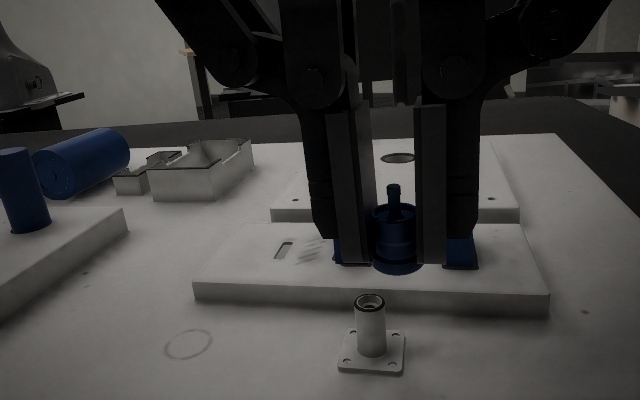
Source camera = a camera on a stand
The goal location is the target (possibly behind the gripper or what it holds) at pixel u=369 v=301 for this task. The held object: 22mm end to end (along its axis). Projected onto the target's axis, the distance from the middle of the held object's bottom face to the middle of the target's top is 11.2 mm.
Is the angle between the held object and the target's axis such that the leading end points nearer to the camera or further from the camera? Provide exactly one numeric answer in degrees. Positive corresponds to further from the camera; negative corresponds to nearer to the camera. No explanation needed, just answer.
+1

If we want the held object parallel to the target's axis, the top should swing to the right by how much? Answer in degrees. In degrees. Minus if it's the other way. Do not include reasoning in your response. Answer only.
+1
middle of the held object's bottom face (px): (397, 262)
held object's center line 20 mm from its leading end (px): (393, 191)
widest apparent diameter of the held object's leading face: 53 px
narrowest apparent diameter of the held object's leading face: 26 px
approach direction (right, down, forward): [0.09, 0.93, 0.36]
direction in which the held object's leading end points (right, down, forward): [0.11, 0.92, 0.37]
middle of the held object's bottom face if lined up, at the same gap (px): (366, 265)
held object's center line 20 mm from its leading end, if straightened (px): (395, 191)
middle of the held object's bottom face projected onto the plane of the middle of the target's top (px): (399, 299)
